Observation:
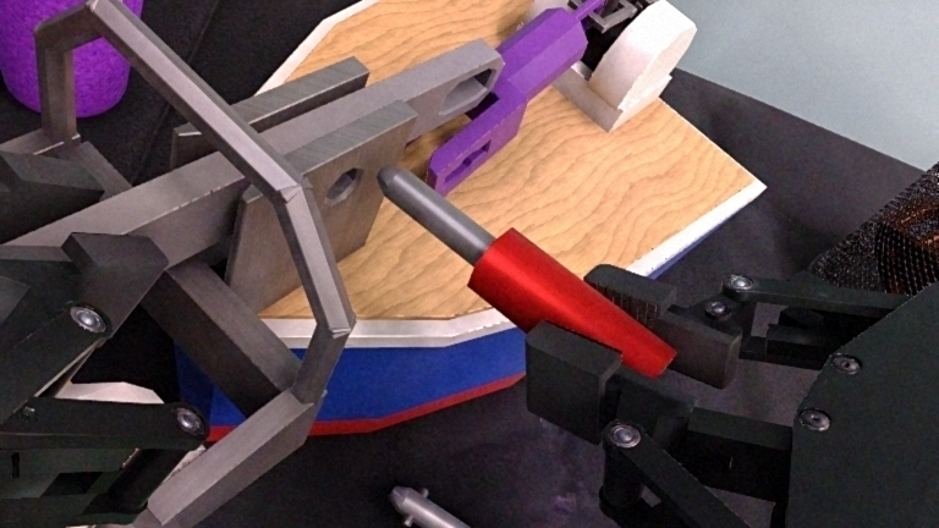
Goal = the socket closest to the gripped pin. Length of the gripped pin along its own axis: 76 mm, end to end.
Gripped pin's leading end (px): [382, 172]
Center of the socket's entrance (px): [344, 185]
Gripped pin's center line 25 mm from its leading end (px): [463, 236]
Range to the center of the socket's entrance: 17.7 cm
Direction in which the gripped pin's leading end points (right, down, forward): [-0.75, -0.60, 0.28]
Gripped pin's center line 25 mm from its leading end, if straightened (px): [459, 245]
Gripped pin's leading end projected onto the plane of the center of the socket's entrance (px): [373, 163]
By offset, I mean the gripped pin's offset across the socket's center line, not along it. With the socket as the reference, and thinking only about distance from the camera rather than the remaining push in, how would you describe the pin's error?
Further from the camera than the target
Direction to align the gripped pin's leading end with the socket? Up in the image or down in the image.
Down
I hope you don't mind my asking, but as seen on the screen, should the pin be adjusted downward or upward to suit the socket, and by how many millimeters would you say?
Downward, 8.3 mm
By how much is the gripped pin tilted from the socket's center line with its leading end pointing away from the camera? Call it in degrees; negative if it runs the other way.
+6
